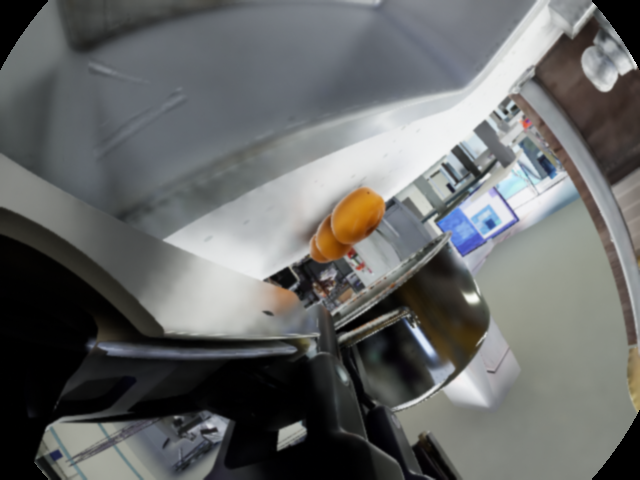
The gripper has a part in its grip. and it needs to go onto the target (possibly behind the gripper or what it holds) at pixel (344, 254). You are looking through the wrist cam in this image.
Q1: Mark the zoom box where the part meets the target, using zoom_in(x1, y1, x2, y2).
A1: zoom_in(220, 200, 500, 480)
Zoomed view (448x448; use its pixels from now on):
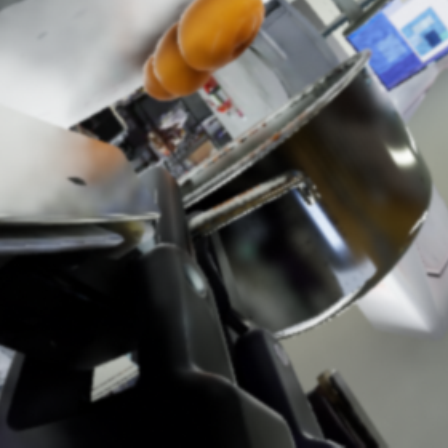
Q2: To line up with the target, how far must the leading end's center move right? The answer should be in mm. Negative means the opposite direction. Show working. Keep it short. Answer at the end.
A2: Leading end at [237, 144], target at [198, 87]
Gap along the axis ≈ 28.3 mm
Pushed straight on, it lands at [196, 90]
Its miss has a component of 4.0 px left
Scale that way ≈ 2.49 px/mm
Offset = 4.0 / 2.49 = 1.6 mm
=> 1.6
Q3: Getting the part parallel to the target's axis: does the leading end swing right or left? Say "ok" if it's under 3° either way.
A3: ok
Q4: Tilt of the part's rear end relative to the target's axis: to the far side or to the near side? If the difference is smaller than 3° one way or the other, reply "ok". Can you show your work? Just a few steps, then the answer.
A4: If it were straight, the part would be seen about 97° from end-on
It's seen about 93° from end-on
Its rear end leans 97 - 93 = 4° to the near side, so its leading end points to the far side
=> near side
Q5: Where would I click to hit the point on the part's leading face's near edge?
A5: [246, 157]
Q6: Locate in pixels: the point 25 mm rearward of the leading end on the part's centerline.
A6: [271, 192]
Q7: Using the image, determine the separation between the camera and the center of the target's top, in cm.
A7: 15.5 cm
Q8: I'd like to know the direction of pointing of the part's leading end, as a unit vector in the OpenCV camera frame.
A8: [-0.57, -0.80, 0.22]
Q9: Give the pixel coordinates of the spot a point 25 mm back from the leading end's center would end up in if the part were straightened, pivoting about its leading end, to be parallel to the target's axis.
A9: [272, 190]
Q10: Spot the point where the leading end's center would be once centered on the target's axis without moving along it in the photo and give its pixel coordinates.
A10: [242, 144]
